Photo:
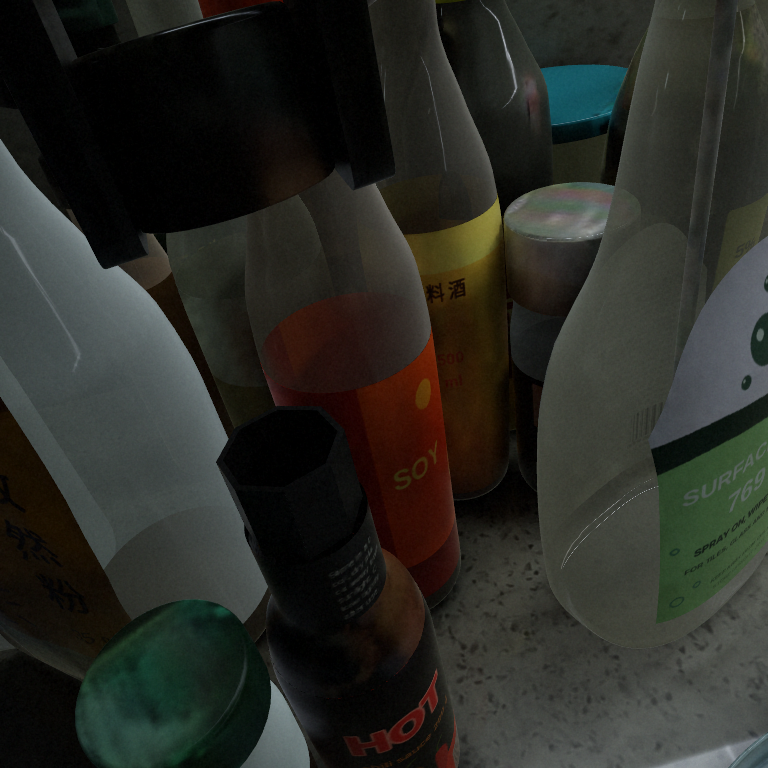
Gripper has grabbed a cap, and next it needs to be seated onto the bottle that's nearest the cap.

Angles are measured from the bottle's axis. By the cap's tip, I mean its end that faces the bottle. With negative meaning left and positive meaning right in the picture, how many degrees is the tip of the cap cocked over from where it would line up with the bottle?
2°
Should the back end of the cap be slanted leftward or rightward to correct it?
It should be slanted rightward.
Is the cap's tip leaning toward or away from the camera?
It's leaning toward the camera.
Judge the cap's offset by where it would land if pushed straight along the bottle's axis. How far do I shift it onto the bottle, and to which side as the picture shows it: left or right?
7 mm to the left
